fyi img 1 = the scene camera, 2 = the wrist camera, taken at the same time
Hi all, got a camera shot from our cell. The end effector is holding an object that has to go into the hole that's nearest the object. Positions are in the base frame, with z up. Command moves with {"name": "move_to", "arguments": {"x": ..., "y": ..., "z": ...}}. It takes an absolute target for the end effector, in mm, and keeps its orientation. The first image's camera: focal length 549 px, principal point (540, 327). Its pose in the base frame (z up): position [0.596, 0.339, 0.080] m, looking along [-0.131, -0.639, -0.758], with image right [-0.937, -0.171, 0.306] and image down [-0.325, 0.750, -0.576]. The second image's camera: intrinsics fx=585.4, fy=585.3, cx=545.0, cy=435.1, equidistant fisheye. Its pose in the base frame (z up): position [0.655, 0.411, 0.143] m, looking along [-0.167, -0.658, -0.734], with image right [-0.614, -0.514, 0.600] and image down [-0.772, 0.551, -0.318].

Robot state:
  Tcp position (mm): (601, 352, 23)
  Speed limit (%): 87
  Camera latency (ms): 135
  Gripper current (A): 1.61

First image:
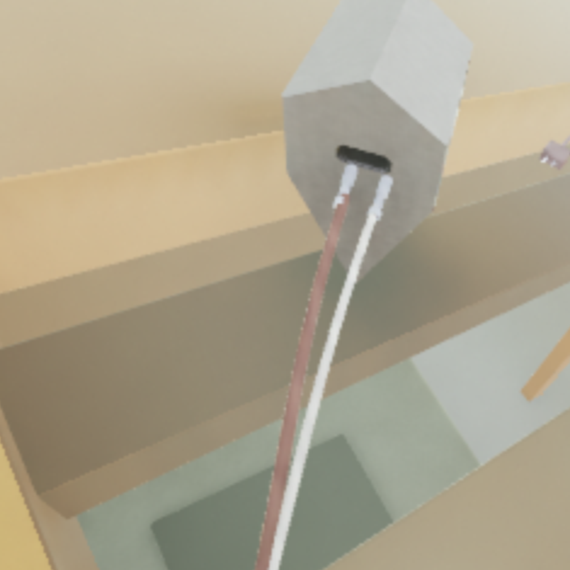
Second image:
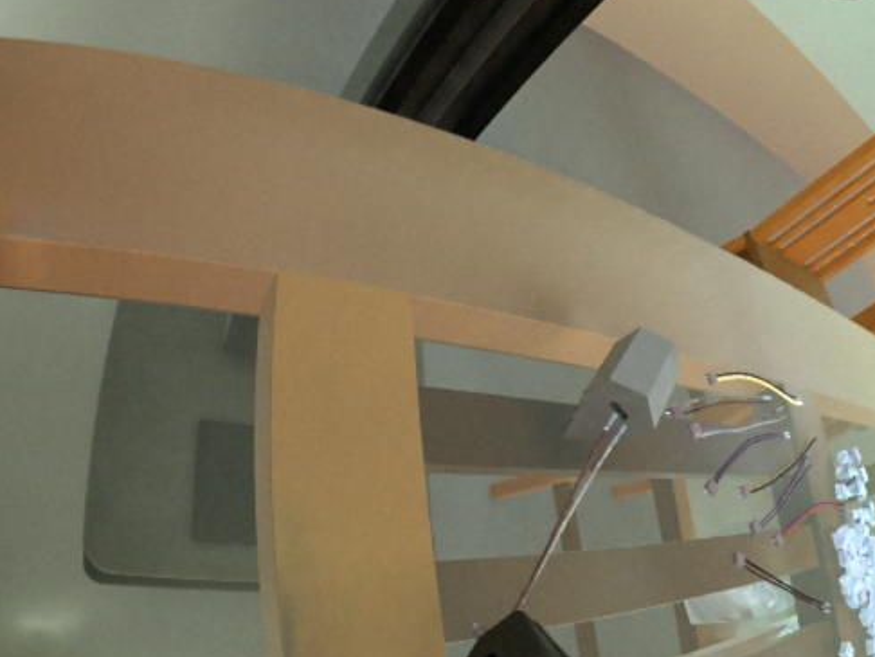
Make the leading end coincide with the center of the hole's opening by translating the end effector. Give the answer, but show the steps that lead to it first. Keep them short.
Now at (601, 352, 23)
Move by (2, -3, -1)
x: 601 + 2 = 603
y: 352 - 3 = 349
z: 23 - 1 = 22
Final answer: {"name": "move_to", "arguments": {"x": 603, "y": 349, "z": 22}}
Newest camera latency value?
135 ms
